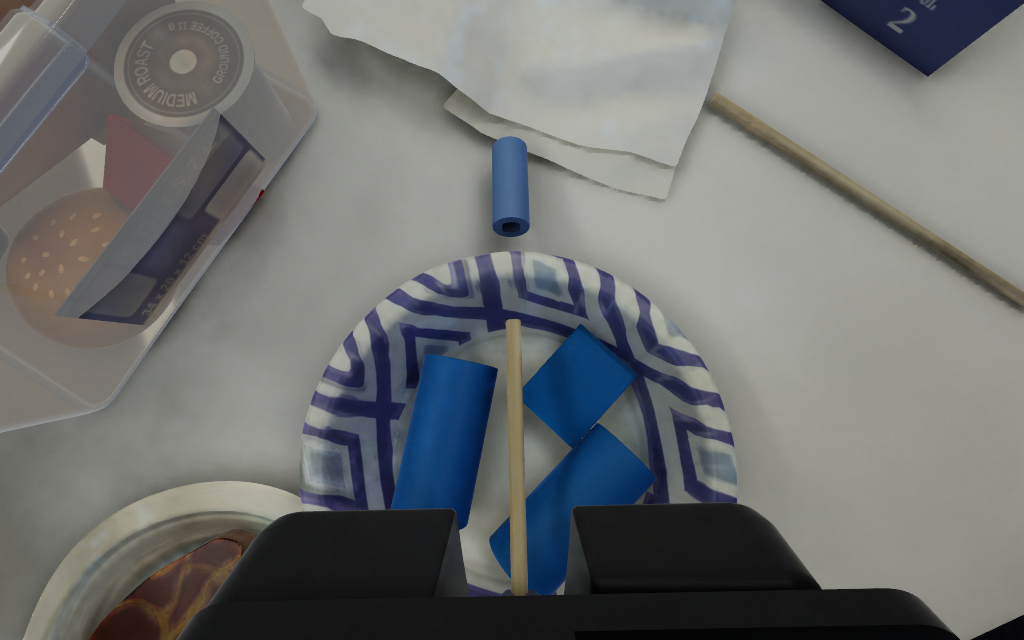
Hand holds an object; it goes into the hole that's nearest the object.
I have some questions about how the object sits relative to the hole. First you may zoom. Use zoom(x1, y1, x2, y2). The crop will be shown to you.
zoom(410, 180, 630, 400)
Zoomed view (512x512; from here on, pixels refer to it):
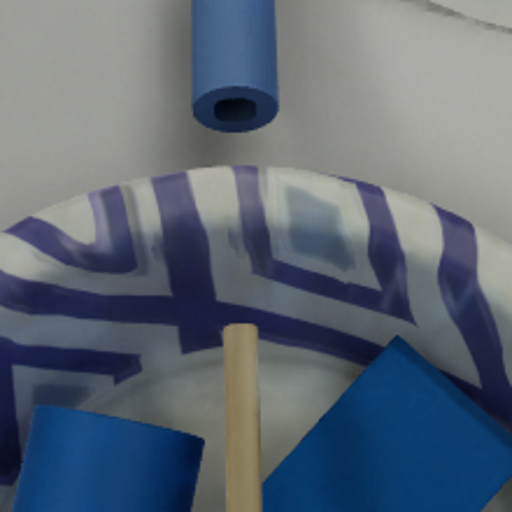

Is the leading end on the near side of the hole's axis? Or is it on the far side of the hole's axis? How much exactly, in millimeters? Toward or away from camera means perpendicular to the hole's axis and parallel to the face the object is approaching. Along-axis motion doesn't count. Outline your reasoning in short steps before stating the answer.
Leading end at (240, 328), hole at (235, 110)
Gap along the axis ≈ 40.9 mm
Pushed straight in, it lands at (235, 99)
Its miss has a component of 10.6 px to the near side
Scale that way ≈ 3.22 px/mm
Offset = 10.6 / 3.22 = 3.3 mm
Answer: near side, 3.3 mm

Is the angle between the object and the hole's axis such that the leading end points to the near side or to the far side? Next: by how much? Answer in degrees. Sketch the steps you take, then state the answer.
Leading end at (240, 328)
20 mm back along its center line: (243, 456)
If it were straight, that would be at (243, 455)
The difference has a component of 0.8 px to the far side
At about 1.57 px/mm, that's 0.8 / 1.57 = 0.5 mm
Its rear end leans asin(0.5 / 20) = 1° that way, so its leading end points to the near side
Answer: near side, 1°
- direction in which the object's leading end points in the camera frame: [-0.02, -0.95, 0.32]
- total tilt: 1°
